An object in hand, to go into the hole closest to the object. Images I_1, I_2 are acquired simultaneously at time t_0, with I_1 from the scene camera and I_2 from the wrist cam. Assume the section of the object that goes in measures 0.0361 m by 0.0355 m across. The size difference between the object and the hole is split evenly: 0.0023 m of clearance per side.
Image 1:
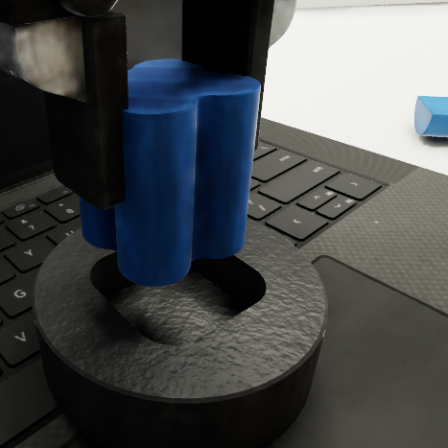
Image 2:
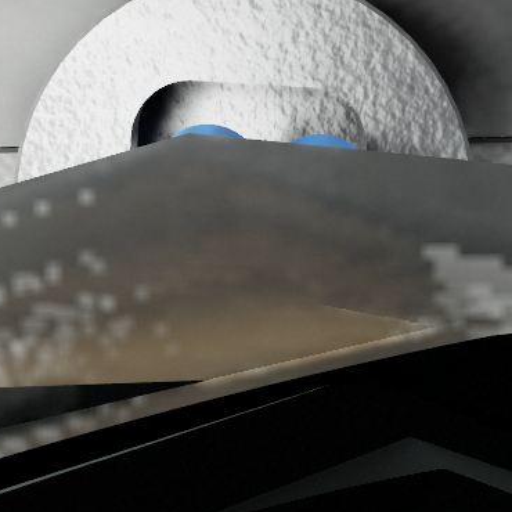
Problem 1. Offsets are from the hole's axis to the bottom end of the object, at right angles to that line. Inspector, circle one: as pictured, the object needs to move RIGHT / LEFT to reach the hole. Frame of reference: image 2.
Left
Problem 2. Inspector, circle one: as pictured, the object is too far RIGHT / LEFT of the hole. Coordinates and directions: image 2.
Right
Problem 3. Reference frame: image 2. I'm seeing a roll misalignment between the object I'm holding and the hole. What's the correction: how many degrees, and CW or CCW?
2° CCW
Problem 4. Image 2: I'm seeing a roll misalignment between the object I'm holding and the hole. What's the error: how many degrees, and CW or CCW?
2° CW
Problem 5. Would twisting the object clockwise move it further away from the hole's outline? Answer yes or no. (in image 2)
Yes
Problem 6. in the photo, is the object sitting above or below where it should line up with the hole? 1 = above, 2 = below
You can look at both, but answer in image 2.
2
